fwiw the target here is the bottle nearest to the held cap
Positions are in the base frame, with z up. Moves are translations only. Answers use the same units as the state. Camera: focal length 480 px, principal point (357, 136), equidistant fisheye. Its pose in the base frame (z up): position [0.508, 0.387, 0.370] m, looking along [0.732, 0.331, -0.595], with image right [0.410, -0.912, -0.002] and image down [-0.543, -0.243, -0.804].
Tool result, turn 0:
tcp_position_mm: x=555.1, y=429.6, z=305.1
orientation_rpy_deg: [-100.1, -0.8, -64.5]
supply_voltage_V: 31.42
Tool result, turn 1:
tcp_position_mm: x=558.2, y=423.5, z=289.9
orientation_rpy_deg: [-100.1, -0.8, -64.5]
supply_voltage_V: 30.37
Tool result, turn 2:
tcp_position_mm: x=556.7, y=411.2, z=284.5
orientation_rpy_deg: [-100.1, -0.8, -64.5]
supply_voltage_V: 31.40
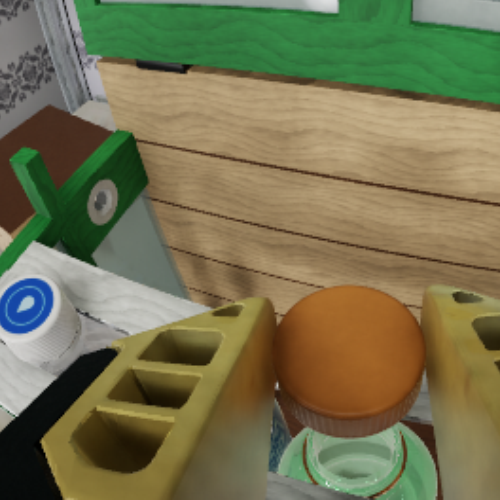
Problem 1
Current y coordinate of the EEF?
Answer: 411.2 mm
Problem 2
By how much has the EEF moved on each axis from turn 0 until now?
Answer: x=1.6, y=-18.4, z=-20.6
